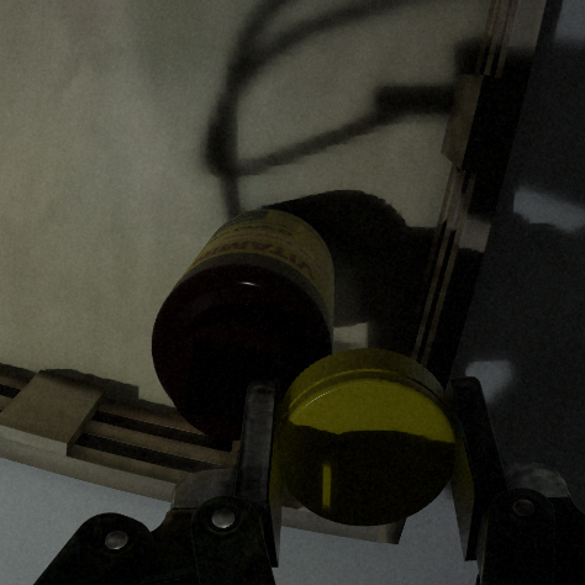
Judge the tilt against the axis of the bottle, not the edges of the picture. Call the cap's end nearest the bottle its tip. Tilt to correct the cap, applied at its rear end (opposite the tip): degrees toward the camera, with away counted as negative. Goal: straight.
5°
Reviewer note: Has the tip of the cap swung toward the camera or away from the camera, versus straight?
The tip has swung 5° toward the camera.
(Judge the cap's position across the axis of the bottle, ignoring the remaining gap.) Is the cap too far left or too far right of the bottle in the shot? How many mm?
Right, 33.3 mm
